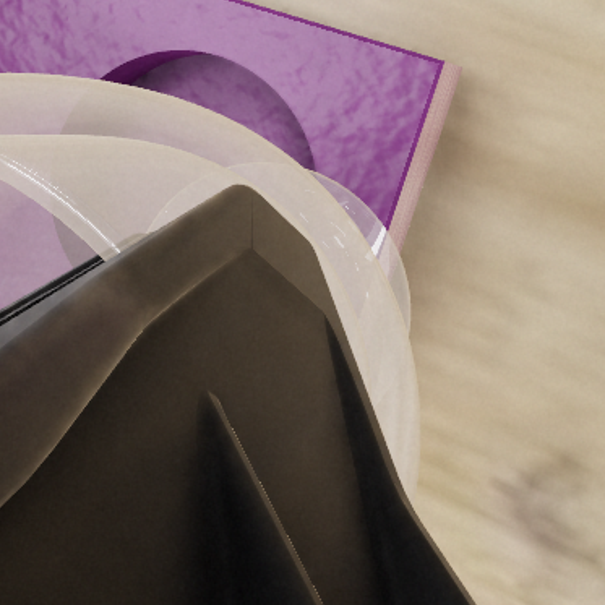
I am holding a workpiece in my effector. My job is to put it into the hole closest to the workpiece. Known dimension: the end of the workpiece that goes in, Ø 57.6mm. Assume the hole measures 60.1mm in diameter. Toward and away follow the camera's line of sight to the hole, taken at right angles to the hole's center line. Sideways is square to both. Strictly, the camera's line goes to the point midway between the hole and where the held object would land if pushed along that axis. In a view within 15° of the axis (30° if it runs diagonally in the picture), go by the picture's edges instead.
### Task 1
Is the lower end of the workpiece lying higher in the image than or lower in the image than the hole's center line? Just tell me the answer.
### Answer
lower
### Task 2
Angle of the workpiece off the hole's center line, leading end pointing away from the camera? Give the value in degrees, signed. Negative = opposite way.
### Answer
-1
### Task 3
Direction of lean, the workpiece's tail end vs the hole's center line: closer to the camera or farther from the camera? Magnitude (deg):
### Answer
1° farther
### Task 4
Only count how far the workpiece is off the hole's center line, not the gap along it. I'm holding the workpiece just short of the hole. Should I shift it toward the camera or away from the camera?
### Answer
I should shift it away from the camera.
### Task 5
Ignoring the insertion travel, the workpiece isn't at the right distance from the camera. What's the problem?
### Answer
It's too close to the camera.
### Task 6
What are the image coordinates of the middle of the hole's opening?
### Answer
(178, 192)
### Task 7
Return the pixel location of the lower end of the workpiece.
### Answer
(268, 303)
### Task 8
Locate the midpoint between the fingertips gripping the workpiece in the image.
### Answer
(213, 241)
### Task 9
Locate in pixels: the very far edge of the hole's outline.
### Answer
(61, 246)
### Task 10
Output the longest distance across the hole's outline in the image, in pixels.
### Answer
284
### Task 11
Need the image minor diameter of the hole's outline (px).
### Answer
265
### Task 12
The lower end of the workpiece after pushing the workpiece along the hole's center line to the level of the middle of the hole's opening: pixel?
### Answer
(275, 299)
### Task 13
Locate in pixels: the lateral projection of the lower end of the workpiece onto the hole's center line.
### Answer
(169, 194)
